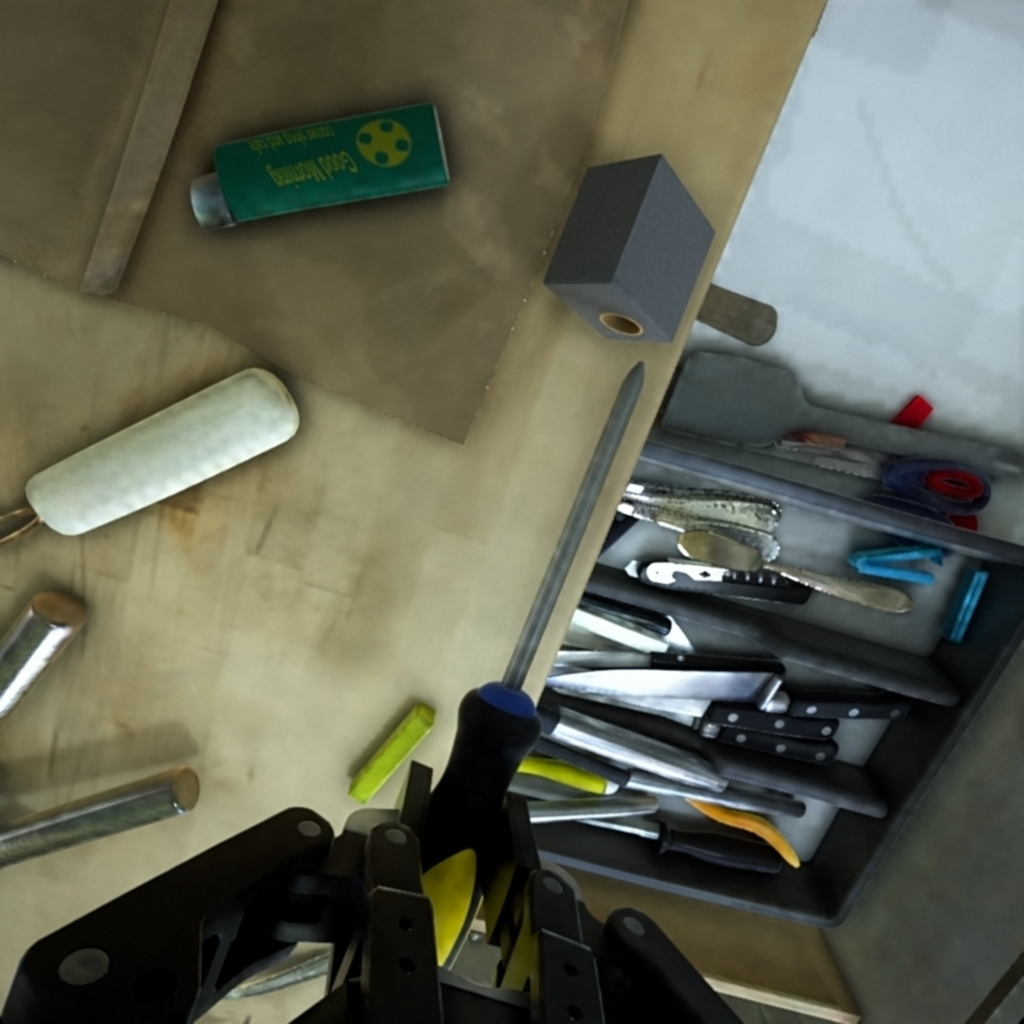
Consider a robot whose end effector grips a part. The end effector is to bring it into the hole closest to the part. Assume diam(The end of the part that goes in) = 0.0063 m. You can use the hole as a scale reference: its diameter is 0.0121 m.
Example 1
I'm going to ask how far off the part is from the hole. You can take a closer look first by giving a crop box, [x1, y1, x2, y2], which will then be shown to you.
[550, 270, 760, 480]
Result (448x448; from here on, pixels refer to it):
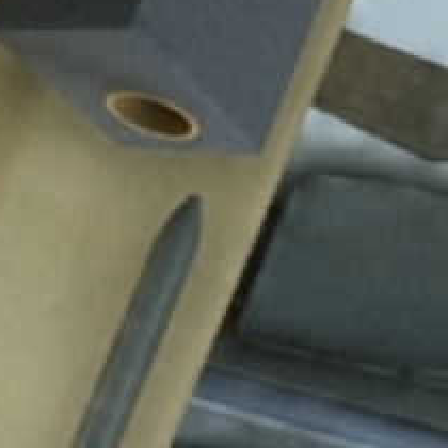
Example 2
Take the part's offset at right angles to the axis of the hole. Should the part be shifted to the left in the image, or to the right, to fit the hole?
It should be shifted to the left.
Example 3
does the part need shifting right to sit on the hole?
no
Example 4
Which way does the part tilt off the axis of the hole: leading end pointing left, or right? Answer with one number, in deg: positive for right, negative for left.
0
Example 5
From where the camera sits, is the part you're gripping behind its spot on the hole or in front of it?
In front
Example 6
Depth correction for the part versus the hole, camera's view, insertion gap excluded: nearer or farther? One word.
farther
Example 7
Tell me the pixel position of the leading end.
[196, 195]
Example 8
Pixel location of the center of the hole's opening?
[151, 116]
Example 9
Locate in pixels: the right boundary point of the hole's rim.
[192, 131]
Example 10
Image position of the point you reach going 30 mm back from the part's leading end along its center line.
[114, 399]
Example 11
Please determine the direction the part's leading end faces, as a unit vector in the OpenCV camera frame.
[0.37, -0.93, 0.01]
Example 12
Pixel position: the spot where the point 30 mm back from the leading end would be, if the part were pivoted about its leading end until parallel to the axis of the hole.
[116, 400]
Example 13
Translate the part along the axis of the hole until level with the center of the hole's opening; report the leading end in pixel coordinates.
[223, 127]
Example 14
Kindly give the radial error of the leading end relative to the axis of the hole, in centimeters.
1.11 cm
